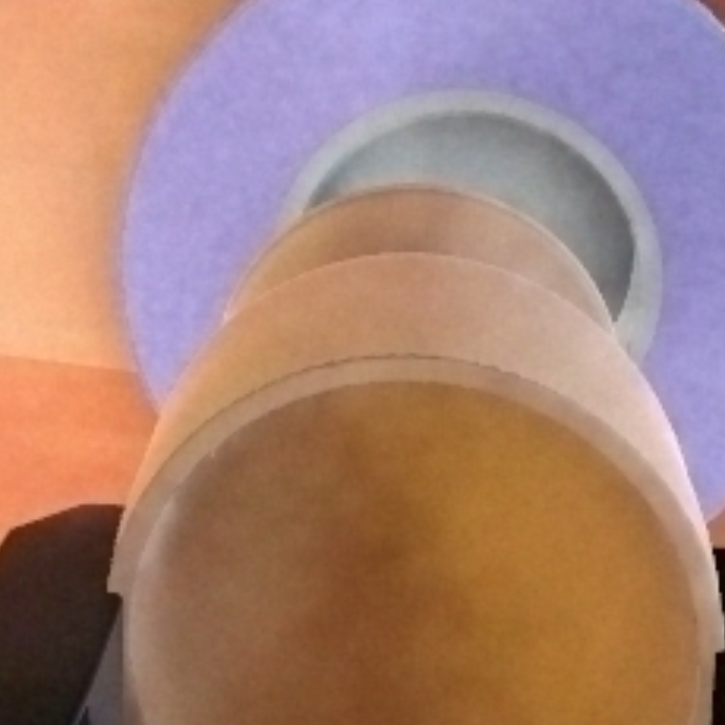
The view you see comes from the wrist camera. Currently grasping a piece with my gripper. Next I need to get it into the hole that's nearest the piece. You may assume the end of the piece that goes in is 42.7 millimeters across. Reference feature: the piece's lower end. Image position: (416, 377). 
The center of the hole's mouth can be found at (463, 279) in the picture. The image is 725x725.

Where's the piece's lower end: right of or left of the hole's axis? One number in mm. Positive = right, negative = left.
-4.8
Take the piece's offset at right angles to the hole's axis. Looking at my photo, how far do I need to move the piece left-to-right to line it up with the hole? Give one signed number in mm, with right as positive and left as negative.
+4.8 mm
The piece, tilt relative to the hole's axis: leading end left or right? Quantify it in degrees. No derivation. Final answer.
1° left
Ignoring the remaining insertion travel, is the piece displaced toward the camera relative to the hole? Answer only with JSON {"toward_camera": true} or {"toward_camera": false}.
{"toward_camera": true}
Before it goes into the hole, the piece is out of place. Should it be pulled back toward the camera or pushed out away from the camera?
Pushed out
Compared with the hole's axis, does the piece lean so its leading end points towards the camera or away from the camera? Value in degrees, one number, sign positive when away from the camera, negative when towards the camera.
1
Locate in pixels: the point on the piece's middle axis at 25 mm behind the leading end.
(413, 477)
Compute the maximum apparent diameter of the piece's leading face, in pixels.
406
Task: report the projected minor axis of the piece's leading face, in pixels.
381
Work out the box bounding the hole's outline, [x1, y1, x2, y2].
[291, 110, 640, 442]
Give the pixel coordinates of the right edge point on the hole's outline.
(640, 293)
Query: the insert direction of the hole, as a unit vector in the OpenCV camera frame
[0.12, -0.19, 0.98]
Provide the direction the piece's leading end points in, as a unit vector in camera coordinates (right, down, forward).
[0.10, -0.16, 0.98]
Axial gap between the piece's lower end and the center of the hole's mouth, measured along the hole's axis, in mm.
37.5 mm
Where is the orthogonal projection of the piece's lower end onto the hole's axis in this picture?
(460, 397)
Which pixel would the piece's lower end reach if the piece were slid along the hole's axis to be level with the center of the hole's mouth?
(426, 262)
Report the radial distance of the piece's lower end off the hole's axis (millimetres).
5.2
